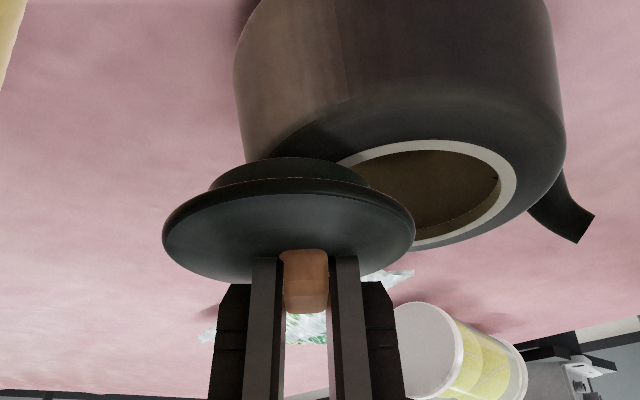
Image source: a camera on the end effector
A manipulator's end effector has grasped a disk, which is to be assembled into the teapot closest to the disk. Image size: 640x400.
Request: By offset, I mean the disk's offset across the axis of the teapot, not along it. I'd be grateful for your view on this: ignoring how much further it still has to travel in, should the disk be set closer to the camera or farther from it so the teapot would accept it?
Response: farther
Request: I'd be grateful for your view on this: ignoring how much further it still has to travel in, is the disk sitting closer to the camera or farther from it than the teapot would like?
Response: closer
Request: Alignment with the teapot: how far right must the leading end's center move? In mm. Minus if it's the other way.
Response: 30.3
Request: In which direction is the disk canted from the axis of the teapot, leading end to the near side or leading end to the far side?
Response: Near side
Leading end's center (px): (290, 201)
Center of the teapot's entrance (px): (405, 205)
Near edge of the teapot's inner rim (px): (411, 150)
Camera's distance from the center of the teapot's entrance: 13.0 cm
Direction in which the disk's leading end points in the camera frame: [-0.05, -0.88, 0.47]
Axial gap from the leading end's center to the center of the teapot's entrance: 2.3 mm
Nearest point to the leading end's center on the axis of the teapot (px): (406, 212)
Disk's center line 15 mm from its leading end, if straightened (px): (290, 255)
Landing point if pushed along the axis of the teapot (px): (289, 194)
